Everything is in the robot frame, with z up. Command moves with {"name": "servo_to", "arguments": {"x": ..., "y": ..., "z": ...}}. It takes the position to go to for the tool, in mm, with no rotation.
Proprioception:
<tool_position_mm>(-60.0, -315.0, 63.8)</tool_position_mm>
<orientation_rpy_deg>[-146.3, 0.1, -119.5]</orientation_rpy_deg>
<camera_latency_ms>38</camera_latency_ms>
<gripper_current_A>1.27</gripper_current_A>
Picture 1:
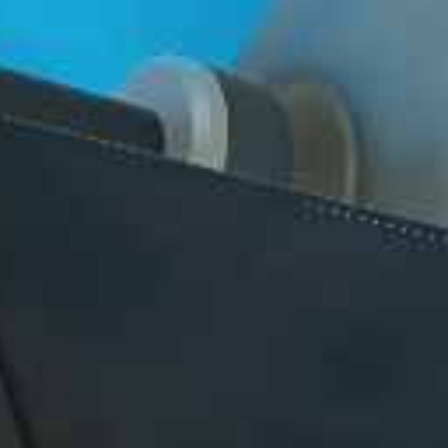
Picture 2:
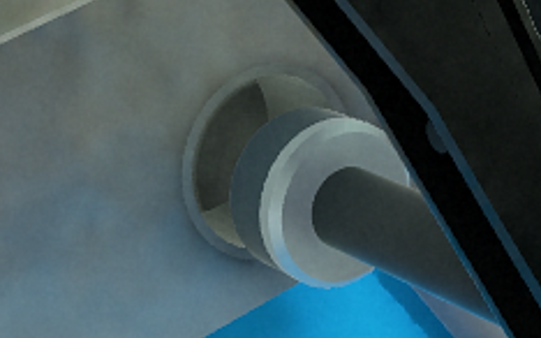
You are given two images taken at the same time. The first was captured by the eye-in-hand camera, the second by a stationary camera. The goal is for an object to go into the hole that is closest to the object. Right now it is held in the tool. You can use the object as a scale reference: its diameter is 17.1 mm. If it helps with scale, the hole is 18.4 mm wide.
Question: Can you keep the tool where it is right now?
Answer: {"name": "servo_to", "arguments": {"x": -60.0, "y": -315.0, "z": 63.8}}

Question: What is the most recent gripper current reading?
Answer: 1.27 A
